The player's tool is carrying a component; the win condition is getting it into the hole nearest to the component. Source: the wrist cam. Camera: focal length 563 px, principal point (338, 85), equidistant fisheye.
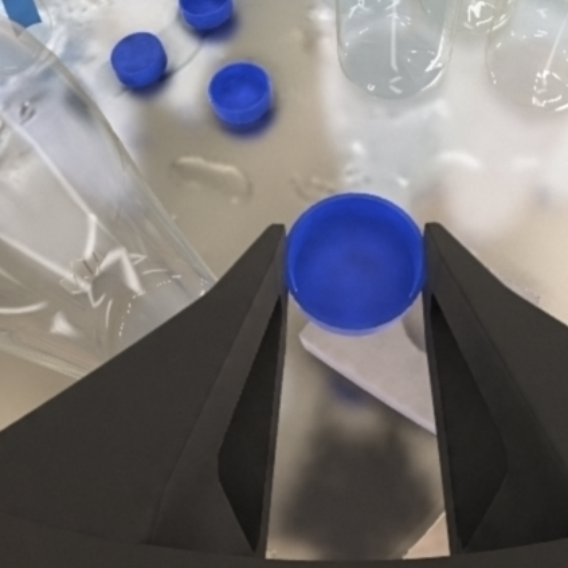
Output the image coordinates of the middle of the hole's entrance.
(447, 314)
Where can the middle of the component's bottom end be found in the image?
(354, 273)
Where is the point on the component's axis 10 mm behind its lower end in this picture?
(355, 260)
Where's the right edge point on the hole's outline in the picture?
(493, 310)
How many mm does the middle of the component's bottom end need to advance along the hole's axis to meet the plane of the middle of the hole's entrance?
72.0 mm
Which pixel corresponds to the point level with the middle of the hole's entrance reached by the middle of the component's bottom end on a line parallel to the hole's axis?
(354, 334)
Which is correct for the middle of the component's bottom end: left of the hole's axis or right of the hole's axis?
Left
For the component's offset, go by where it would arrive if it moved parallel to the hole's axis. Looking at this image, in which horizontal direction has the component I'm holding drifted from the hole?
To the left.
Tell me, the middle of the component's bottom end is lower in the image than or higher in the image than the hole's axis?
Lower
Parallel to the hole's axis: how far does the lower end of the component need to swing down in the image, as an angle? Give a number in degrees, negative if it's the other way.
1.6
